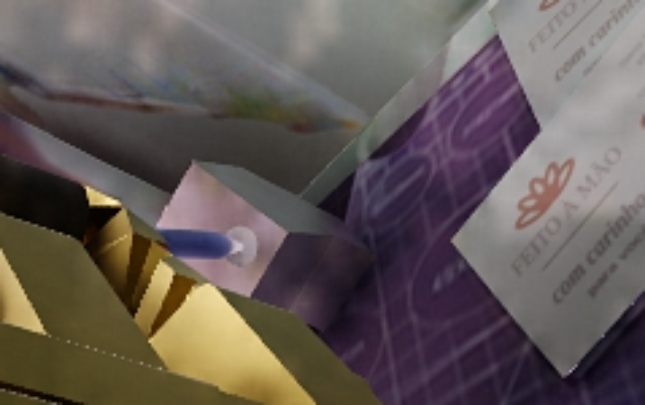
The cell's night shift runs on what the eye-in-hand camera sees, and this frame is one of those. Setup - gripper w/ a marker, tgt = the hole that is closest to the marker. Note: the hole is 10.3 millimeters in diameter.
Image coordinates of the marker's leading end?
(241,246)
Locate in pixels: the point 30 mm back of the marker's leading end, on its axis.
(185,244)
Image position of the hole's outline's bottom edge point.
(239,266)
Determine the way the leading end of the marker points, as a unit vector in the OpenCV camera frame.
[0.53, 0.06, 0.85]
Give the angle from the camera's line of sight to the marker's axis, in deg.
25.7 deg
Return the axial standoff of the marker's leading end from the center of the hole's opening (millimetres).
2.1 mm
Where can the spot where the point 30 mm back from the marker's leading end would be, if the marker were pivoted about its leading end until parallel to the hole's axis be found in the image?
(177,244)
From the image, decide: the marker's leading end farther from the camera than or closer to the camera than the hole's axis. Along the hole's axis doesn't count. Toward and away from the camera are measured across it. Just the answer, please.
closer
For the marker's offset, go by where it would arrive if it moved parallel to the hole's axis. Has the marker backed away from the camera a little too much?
No
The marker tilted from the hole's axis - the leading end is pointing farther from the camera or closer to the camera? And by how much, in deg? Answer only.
farther, 4.2 deg
